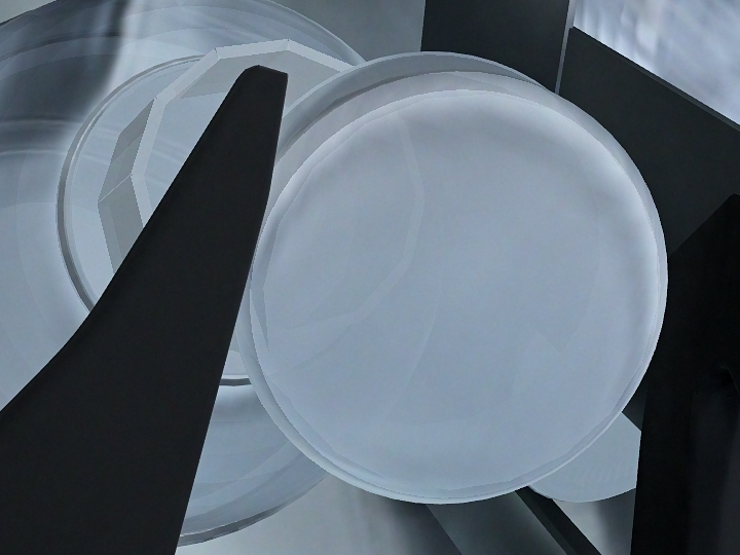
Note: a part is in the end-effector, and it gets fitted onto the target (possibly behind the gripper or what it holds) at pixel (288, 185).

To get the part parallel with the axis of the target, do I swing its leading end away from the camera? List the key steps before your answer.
Leading end at x=430, y=252
20 mm back along its center line: x=474, y=299
If it were straight, that would be at x=535, y=220
The difference has a component of 74.5 px towards the camera
At about 9.49 px/mm, that's 74.5 / 9.49 = 7.9 mm
Its back end leans asin(7.9 / 20) = 23° that way, so its leading end points away from the camera
Answer: no
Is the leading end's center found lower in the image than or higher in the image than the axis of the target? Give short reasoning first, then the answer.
Leading end at x=430, y=252, target at x=288, y=185
Gap along the axis ≈ 18.5 mm
Pushed straight on, it lands at x=358, y=274
Its miss has a component of 108.5 px down in the image
Scale that way ≈ 8.39 px/mm
Offset = 108.5 / 8.39 = 12.9 mm
Answer: lower
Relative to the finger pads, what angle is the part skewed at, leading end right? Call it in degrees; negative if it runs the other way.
-1
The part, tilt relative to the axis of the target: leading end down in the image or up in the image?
up
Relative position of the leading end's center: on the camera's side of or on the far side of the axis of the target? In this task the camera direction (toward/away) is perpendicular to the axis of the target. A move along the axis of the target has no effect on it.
far side
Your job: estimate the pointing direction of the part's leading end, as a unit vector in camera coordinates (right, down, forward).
[-0.22, -0.14, 0.97]
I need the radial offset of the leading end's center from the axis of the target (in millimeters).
13.5
